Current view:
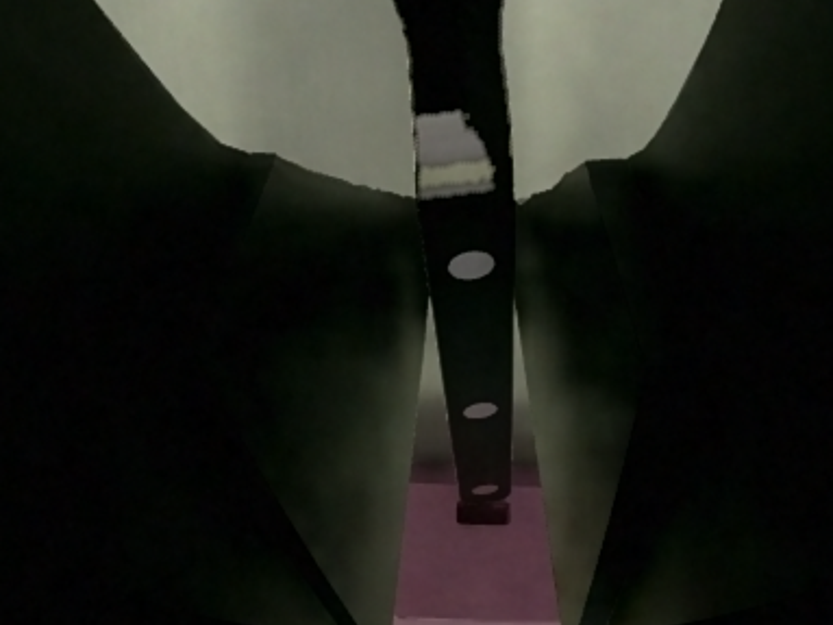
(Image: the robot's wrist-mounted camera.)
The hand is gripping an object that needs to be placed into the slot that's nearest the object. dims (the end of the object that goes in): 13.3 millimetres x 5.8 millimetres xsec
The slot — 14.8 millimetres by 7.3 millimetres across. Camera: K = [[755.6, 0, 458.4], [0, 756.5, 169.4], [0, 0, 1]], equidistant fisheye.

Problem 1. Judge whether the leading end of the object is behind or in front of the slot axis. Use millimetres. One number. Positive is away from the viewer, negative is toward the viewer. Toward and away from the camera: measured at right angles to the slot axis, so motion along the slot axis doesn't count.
0.0

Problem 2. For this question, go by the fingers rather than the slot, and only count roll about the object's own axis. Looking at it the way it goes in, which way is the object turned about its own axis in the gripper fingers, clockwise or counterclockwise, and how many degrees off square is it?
6° counterclockwise

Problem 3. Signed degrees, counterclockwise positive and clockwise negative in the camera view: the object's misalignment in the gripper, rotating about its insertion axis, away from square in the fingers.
6°

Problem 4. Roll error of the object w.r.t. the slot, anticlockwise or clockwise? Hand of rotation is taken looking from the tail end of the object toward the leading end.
Anticlockwise

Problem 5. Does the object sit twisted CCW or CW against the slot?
It sits twisted 9° CCW.

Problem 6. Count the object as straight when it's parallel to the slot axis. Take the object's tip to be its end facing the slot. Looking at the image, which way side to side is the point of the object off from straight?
Right

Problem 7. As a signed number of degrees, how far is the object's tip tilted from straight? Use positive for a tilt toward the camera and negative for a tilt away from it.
-6°

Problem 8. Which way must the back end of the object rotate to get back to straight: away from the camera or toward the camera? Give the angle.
Away from the camera, 6°

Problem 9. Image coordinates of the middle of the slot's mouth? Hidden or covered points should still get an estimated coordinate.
[483, 512]

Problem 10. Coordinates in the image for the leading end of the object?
[484, 494]

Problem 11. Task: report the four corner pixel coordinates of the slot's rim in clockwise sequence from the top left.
[456, 500], [510, 501], [510, 525], [455, 524]

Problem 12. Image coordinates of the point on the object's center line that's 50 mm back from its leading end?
[480, 415]

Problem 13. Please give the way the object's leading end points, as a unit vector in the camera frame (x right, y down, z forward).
[0.05, 0.69, 0.73]

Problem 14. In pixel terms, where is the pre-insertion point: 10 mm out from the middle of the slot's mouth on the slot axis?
[485, 498]

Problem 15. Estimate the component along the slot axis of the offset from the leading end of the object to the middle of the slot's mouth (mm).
12.3 mm

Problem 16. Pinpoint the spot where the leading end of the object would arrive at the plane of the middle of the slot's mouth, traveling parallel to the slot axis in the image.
[482, 512]
